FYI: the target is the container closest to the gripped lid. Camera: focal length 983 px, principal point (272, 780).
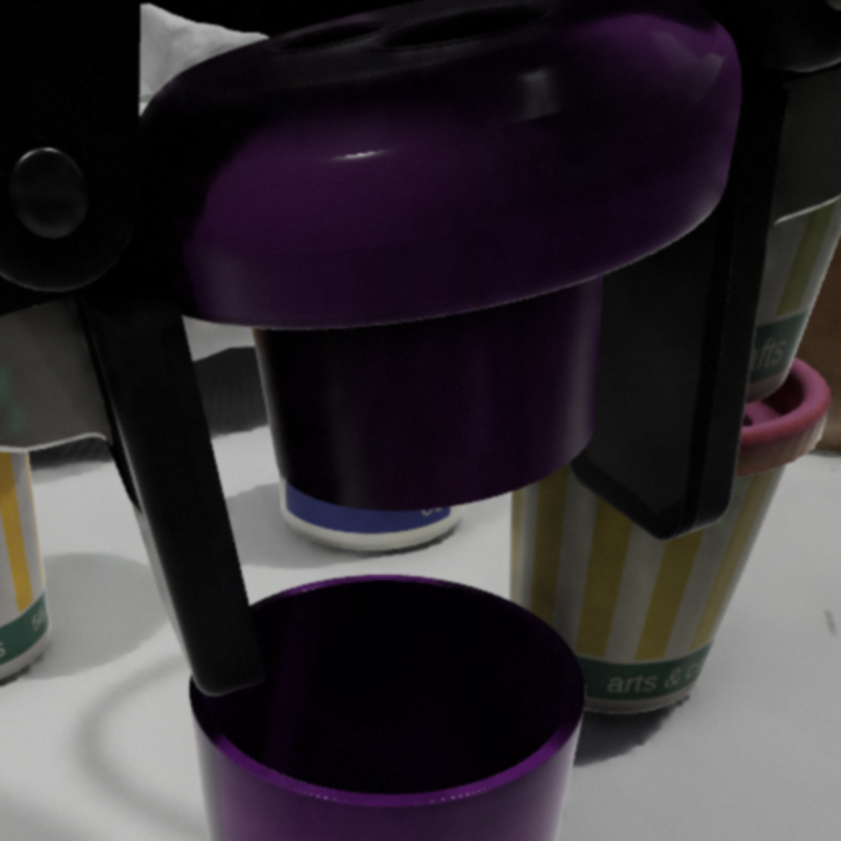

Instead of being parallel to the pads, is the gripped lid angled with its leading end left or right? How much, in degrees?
1° left
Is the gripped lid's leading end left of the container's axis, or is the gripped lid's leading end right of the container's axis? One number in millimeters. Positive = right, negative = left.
3.6
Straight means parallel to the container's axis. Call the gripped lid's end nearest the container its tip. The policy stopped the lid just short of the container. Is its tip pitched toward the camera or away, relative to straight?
Its tip is pitched away from the camera.
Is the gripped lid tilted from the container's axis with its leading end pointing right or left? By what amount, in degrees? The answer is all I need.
7° right
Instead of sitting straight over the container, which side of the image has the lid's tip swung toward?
Right
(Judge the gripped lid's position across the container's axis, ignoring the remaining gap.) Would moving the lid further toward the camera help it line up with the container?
Yes
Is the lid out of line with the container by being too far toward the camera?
No
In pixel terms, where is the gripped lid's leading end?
(430, 432)
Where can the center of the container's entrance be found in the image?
(383, 672)
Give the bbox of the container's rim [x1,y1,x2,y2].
[203, 580, 570, 792]
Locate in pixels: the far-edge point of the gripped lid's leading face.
(430, 371)
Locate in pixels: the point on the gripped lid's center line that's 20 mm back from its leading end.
(414, 188)
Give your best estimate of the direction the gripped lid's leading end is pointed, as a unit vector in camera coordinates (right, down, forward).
[0.17, 0.72, 0.67]
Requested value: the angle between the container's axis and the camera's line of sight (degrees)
55
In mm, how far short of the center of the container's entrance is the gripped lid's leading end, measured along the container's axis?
26.1 mm
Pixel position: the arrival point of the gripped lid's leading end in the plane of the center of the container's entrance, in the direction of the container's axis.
(416, 665)
